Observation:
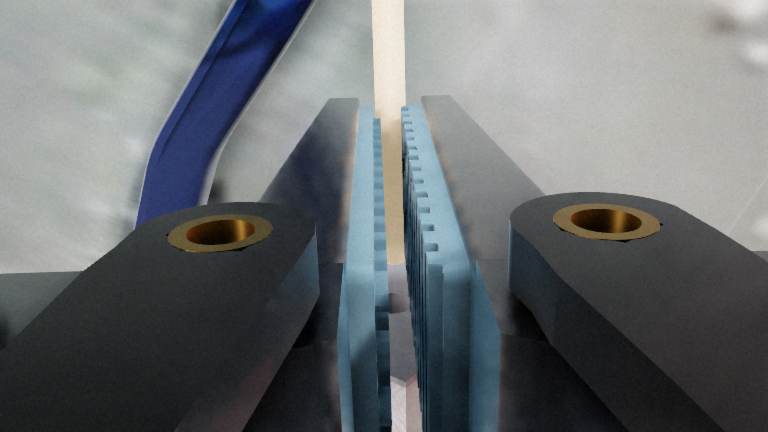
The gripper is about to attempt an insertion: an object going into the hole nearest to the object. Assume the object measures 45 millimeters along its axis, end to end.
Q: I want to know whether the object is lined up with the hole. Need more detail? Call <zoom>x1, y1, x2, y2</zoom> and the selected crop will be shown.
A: <zoom>230, 50, 550, 370</zoom>
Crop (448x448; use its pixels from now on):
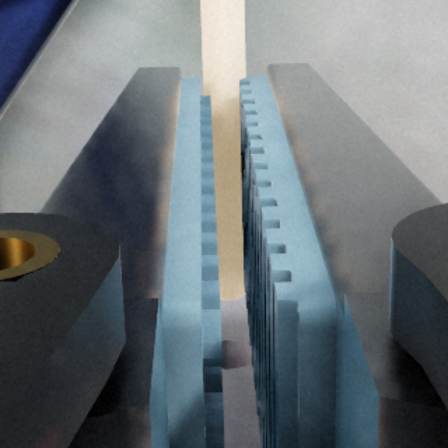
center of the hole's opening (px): [226, 354]
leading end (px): [230, 296]
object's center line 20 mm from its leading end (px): [225, 120]
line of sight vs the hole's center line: 62°
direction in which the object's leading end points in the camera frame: [0.03, 0.95, 0.30]
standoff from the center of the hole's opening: 6 mm
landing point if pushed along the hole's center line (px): [230, 343]
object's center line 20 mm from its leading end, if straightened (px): [228, 122]
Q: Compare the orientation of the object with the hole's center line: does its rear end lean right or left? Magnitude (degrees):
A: left, 1°
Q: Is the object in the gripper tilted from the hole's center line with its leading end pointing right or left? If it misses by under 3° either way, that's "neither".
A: neither
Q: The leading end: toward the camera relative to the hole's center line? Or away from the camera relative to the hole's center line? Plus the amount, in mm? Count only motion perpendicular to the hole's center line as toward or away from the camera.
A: away, 3 mm
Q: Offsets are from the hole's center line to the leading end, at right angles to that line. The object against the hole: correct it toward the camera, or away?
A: toward the camera
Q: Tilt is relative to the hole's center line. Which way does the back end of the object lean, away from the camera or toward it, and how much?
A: Away from the camera, 4 degrees.
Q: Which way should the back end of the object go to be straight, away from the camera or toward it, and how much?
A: Toward the camera, 4 degrees.
